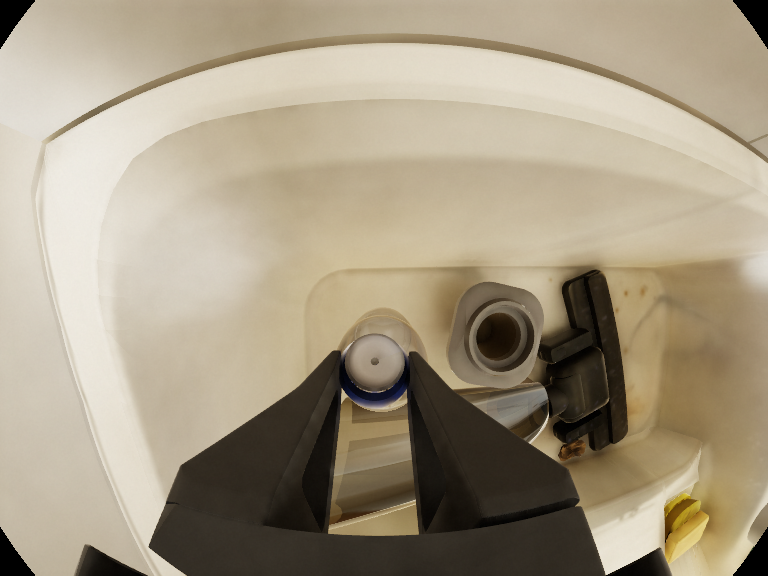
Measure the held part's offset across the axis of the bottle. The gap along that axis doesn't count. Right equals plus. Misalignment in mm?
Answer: -2.8 mm
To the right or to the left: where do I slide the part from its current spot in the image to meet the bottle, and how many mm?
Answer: To the right, 2.8 mm
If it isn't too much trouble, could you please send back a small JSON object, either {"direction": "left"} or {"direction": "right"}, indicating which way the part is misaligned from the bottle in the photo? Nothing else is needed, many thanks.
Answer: {"direction": "left"}
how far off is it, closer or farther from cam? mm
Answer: closer, 10.9 mm
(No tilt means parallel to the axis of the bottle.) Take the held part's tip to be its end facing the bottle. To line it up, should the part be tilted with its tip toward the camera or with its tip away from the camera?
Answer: Tilt it 23° with its tip toward the camera.
